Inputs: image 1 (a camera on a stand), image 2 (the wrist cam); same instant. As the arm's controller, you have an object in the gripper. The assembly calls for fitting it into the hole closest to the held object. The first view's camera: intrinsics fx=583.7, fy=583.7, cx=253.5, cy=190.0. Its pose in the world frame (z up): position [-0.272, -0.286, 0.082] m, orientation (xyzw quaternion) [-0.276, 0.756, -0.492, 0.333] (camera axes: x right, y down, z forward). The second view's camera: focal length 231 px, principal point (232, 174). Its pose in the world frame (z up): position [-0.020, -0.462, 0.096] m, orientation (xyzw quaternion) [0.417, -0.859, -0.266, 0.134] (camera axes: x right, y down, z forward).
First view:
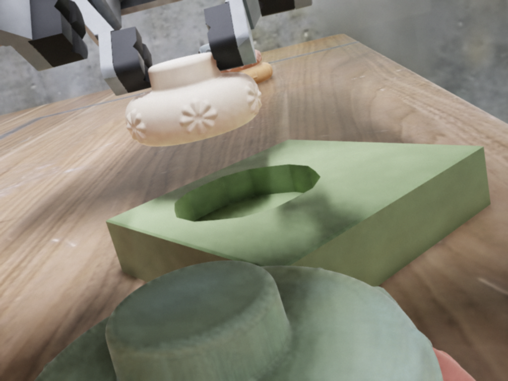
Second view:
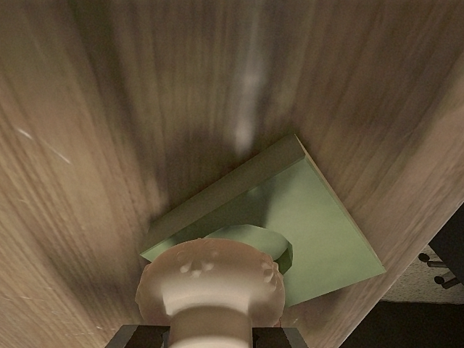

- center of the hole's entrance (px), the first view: (245, 190)
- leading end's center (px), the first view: (199, 129)
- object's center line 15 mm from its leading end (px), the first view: (189, 91)
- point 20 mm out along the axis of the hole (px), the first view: (232, 137)
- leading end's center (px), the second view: (214, 273)
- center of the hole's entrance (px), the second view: (242, 260)
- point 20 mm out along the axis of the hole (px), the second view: (244, 298)
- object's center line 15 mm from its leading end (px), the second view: (212, 314)
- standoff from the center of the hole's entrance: 21.3 mm
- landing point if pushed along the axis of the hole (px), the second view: (216, 231)
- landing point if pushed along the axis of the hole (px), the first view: (212, 181)
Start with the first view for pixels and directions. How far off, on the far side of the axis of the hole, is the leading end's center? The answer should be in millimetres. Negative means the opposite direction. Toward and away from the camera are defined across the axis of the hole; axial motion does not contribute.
23.2
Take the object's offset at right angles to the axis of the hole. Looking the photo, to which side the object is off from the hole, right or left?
Left
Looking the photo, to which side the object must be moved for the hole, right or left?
Right
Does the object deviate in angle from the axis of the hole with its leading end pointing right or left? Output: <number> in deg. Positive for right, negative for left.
-1
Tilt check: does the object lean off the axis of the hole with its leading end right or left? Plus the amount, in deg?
1 deg left
